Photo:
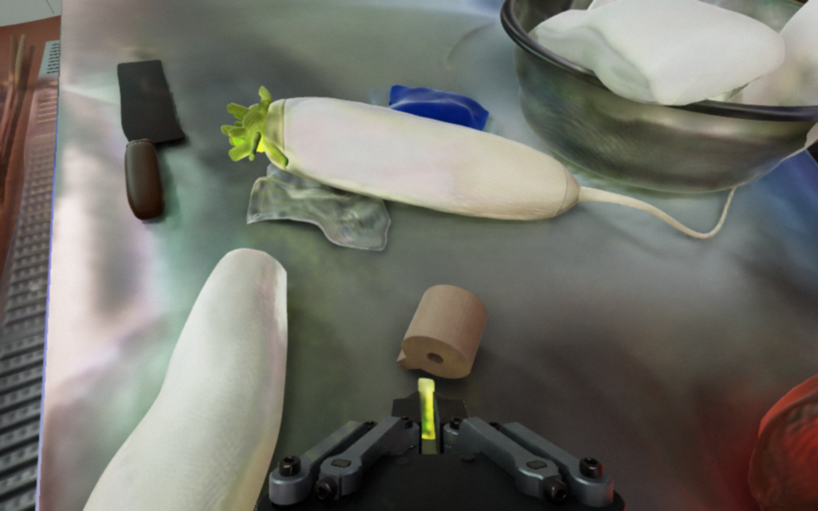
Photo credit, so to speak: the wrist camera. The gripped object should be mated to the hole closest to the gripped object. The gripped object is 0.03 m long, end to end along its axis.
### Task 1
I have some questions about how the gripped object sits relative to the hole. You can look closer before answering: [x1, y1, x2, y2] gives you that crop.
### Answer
[330, 320, 480, 470]
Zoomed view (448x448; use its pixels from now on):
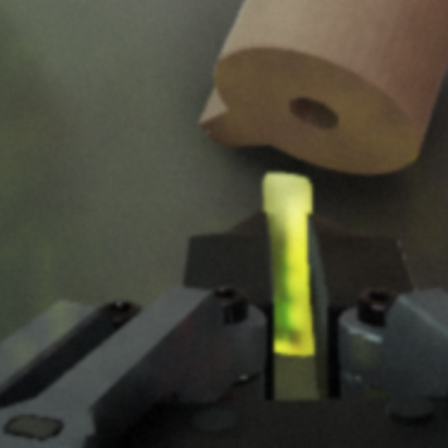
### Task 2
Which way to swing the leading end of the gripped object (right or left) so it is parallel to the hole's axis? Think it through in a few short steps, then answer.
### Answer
Leading end at (285,173)
20 mm back along its center line: (288,292)
If it were straight, that would be at (245,277)
The difference has a component of 46.2 px right
At about 6.0 px/mm, that's 46.2 / 6.0 = 7.7 mm
Its rear end leans asin(7.7 / 20) = 23° that way, so its leading end points left
So: Right
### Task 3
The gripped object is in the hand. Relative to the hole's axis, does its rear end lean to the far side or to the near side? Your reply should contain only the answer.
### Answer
Far side
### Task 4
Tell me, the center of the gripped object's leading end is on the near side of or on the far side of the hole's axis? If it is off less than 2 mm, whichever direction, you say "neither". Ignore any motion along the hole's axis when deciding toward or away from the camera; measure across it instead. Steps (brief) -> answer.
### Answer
Leading end at (285,173), hole at (314,113)
Gap along the axis ≈ 16.2 mm
Pushed straight in, it lands at (315,96)
Its miss has a component of 15.9 px to the near side
Scale that way ≈ 2.54 px/mm
Offset = 15.9 / 2.54 = 6.3 mm
So: Near side
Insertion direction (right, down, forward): [0.37, -0.69, 0.62]
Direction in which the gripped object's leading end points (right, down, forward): [0.00, -0.87, 0.49]
